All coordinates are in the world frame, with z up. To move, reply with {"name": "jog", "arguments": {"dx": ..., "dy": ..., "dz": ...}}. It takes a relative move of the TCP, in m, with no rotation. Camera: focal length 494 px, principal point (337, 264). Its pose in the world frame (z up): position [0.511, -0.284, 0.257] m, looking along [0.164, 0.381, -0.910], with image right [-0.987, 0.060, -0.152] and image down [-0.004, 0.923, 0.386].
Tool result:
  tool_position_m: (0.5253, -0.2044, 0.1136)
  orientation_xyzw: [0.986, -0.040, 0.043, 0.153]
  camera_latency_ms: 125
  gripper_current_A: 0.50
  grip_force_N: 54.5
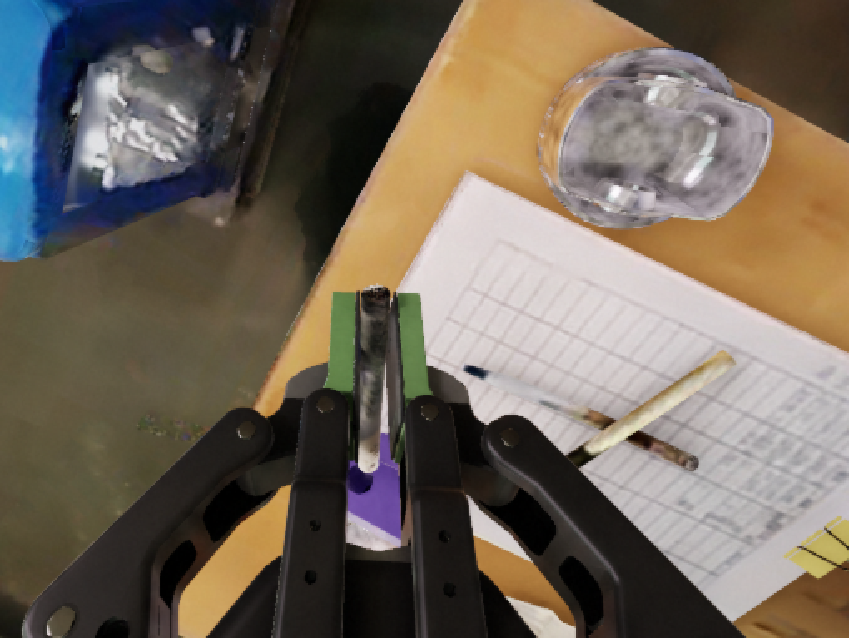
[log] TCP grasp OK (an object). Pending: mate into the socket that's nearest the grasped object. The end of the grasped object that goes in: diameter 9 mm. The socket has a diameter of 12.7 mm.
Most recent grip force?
54.5 N
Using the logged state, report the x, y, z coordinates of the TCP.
(0.5253, -0.2044, 0.1136)
